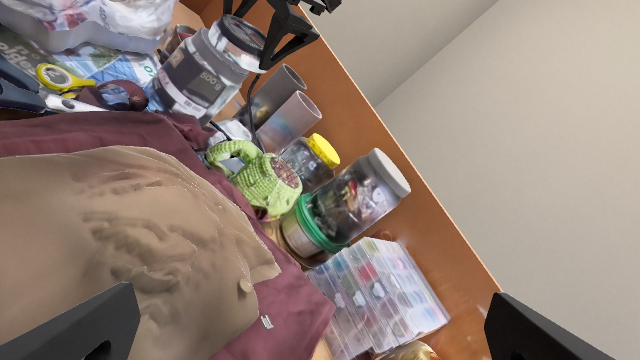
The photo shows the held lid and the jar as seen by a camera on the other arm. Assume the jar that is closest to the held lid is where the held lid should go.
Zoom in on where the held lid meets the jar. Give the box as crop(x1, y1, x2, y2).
crop(170, 10, 280, 120)
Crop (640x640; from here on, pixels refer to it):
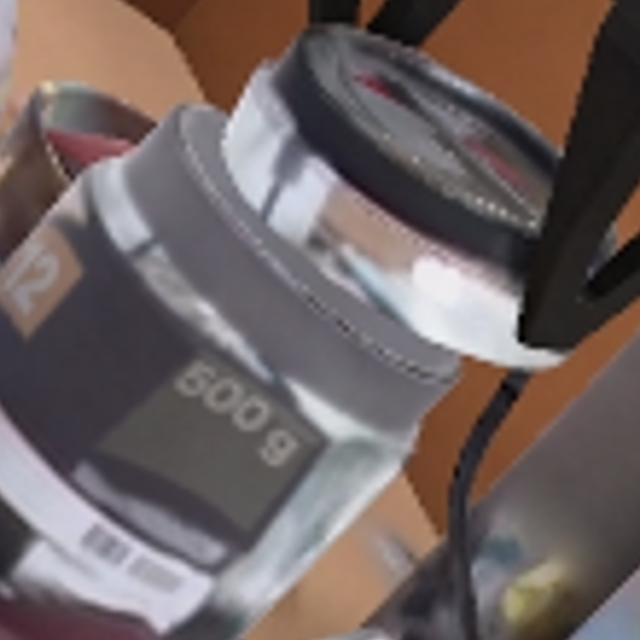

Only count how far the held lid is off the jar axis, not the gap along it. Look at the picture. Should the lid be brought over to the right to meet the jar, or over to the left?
left

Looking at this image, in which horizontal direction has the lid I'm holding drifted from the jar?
To the right.

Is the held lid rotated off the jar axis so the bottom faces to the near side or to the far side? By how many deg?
far side, 6°

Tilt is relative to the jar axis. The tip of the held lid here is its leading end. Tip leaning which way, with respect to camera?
Away from the camera.

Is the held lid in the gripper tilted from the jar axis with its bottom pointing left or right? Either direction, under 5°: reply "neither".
right

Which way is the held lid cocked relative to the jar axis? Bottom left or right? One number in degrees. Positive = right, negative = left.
12

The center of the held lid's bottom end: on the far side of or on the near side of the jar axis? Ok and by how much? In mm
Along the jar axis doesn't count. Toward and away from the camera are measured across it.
Hard to tell from this view: somewhere between 9 mm to the near side and 11 mm to the far side. I'd look again from closer, or from another side.

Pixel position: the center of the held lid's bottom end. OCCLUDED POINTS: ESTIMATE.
(404, 245)

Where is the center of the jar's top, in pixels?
(325, 242)

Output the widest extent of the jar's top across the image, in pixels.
395 px

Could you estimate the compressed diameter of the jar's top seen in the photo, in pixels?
98 px

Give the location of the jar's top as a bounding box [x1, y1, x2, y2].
[172, 100, 463, 380]

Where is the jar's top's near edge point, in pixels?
(288, 279)

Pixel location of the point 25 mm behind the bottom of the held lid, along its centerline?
(458, 148)

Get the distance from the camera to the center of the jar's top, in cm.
53.0 cm

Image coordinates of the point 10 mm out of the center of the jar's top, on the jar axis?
(354, 209)

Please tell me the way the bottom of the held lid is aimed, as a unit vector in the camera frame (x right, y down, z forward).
[-0.57, 0.67, 0.47]

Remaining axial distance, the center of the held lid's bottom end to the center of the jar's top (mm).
13 mm

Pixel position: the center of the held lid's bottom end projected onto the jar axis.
(365, 198)

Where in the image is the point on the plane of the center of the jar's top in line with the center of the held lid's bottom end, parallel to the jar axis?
(364, 288)
